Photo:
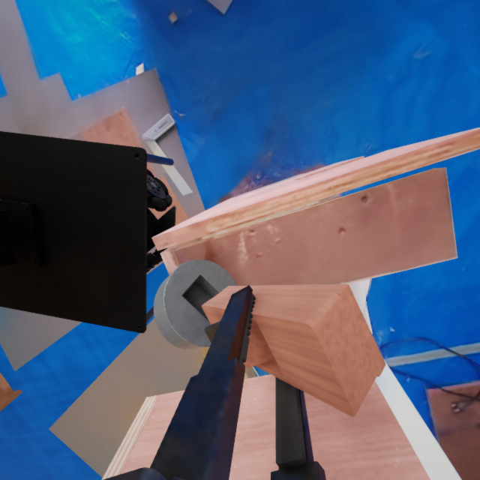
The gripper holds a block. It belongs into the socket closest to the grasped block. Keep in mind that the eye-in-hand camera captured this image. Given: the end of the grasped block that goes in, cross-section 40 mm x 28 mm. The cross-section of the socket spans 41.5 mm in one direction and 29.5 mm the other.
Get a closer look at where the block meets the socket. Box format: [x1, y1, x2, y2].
[170, 160, 450, 440]
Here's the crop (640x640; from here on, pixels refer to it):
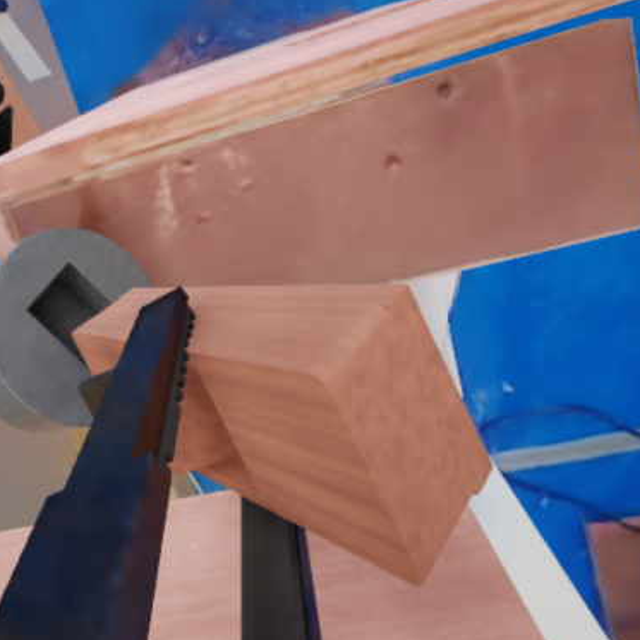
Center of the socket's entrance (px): (83, 318)
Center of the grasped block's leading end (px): (128, 357)
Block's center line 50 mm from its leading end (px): (214, 378)
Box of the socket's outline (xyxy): [26, 261, 134, 379]
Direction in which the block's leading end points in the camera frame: [-0.51, 0.18, 0.84]
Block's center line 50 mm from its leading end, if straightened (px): (221, 321)
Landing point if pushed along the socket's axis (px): (81, 376)

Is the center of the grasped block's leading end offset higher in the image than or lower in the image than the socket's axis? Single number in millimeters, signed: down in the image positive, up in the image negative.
20.6

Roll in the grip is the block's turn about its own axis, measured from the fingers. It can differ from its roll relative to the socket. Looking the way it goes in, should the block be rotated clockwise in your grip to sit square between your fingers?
No

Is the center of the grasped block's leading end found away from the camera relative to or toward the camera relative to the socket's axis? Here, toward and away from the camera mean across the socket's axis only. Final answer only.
Toward

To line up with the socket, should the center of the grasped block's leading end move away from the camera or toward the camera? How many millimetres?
Away, 10.8 mm

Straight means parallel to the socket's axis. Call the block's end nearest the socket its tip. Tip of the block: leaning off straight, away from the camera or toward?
Away

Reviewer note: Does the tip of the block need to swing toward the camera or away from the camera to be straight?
The tip needs to swing 11° toward the camera.

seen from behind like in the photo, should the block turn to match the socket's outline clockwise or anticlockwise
anticlockwise

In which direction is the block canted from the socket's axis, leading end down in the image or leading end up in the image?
Up

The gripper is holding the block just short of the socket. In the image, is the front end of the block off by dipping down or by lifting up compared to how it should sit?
up
